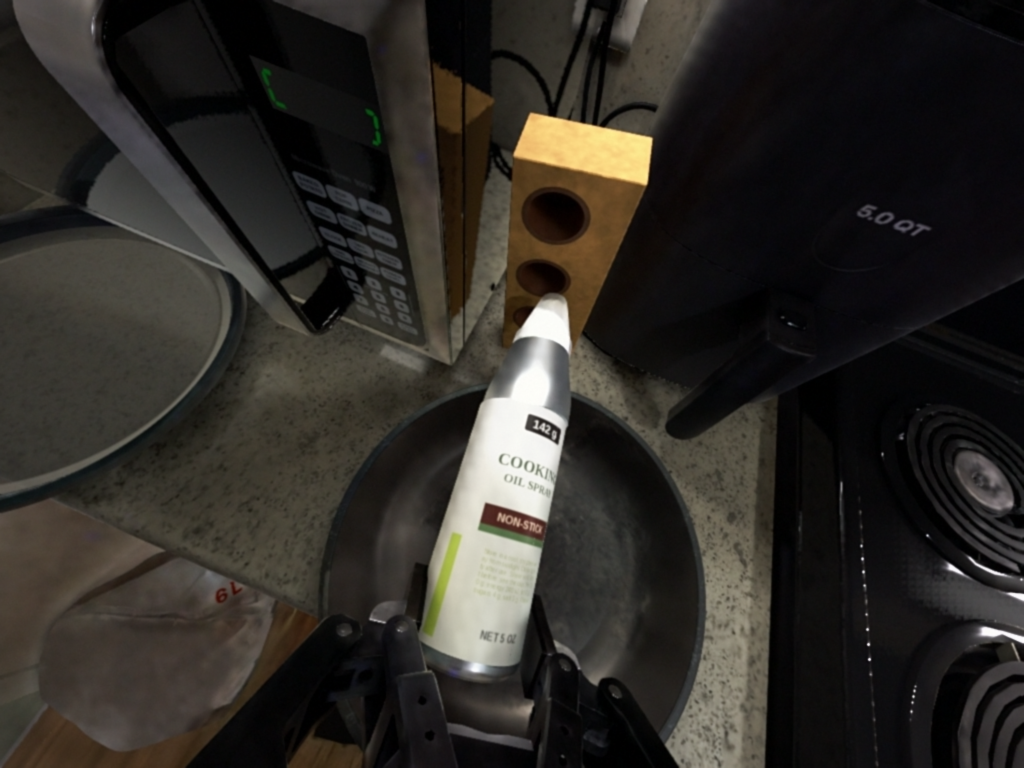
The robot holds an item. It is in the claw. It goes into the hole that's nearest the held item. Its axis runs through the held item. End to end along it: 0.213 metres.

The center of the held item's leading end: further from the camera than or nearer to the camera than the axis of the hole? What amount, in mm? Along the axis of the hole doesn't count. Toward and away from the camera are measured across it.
9 mm nearer

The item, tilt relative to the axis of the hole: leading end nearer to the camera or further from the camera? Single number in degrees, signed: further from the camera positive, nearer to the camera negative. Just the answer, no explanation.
0

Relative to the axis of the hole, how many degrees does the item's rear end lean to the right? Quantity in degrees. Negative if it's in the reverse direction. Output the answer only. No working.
-1

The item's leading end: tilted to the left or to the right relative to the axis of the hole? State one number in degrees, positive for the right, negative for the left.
1
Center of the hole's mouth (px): (542, 279)
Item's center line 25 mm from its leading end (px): (547, 327)
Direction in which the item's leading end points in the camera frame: [0.25, -0.87, 0.42]
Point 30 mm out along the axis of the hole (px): (534, 309)
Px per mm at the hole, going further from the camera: 0.9
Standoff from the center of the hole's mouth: 24 mm
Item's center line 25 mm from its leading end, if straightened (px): (548, 327)
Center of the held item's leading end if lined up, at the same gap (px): (536, 303)
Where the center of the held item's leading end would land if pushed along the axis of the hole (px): (560, 275)
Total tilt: 1°
